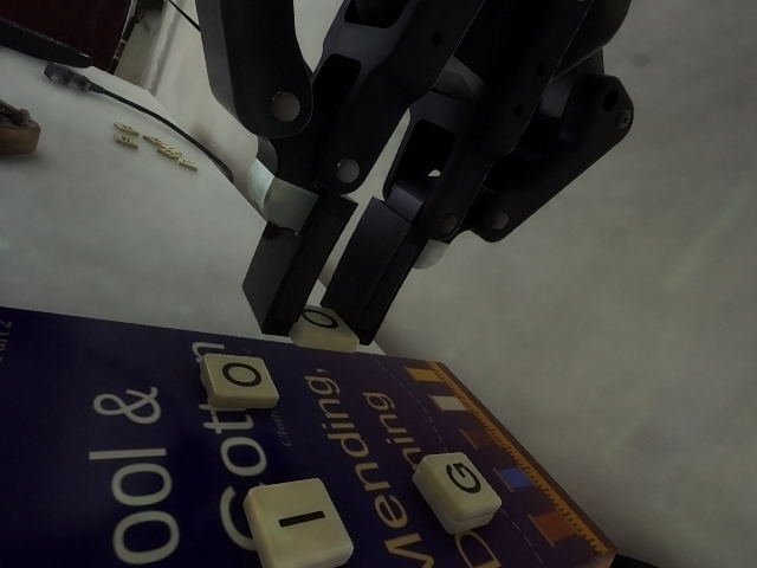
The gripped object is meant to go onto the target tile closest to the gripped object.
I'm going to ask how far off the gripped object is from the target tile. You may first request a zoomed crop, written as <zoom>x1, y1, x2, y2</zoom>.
<zoom>160, 278, 450, 568</zoom>
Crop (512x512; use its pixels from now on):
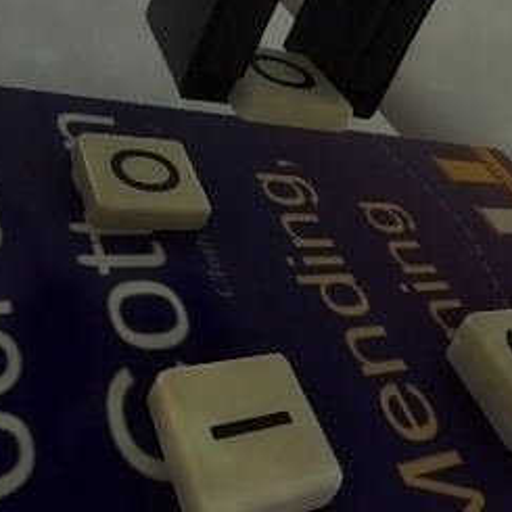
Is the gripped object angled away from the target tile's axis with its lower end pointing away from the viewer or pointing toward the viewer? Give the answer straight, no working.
Toward
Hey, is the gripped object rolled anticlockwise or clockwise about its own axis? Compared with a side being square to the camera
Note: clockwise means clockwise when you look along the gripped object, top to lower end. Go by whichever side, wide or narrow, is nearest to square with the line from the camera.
Anticlockwise
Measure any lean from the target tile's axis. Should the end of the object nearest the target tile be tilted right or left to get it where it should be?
left
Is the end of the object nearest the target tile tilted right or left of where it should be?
right
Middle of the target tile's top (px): x=145, y=169
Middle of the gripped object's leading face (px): x=271, y=95
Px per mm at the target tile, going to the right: 6.1
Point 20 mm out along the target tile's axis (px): x=192, y=70
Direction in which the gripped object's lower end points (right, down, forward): [-0.41, 0.89, 0.21]
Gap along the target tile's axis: 0.0227 m
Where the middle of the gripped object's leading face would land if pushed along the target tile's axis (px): x=214, y=206
